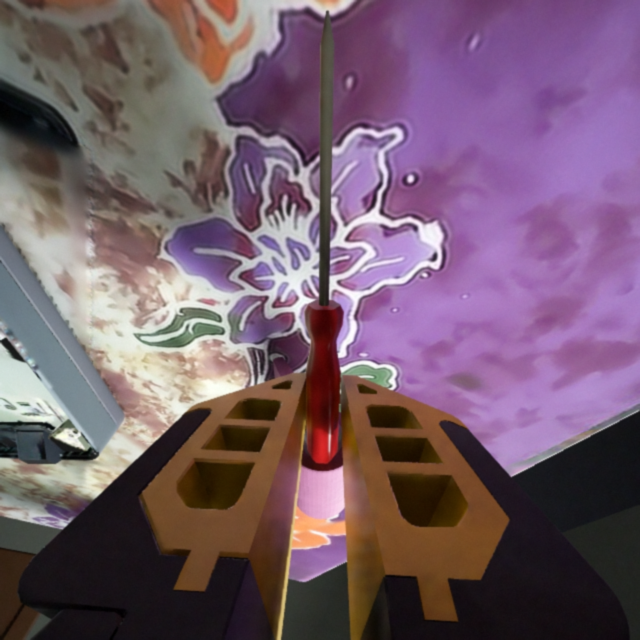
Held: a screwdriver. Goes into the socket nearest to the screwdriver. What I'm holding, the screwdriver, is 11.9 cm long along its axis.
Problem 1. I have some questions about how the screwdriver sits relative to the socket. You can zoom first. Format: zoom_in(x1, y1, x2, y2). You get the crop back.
zoom_in(210, 380, 410, 580)
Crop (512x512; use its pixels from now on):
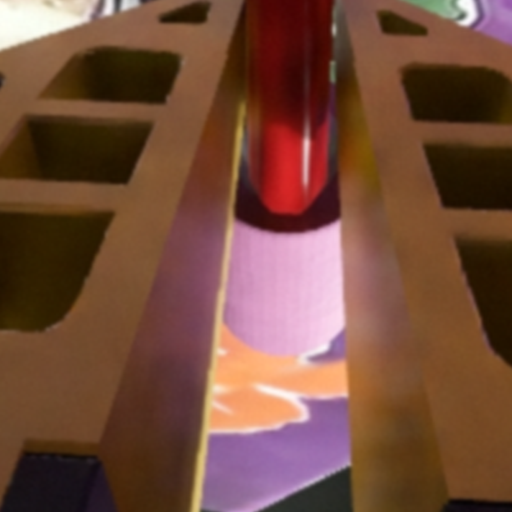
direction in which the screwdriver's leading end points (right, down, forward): [-0.01, 0.92, 0.39]

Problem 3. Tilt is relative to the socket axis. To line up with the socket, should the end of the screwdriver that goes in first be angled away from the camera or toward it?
away
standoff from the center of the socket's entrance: 2.6 mm
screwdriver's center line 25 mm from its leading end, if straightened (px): (290, 81)
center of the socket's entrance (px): (287, 143)
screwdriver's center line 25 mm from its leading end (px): (288, 50)
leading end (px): (287, 193)

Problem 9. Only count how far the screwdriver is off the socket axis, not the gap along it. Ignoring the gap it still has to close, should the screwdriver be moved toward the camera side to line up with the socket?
No

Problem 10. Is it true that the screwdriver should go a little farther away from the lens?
Yes
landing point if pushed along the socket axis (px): (287, 203)
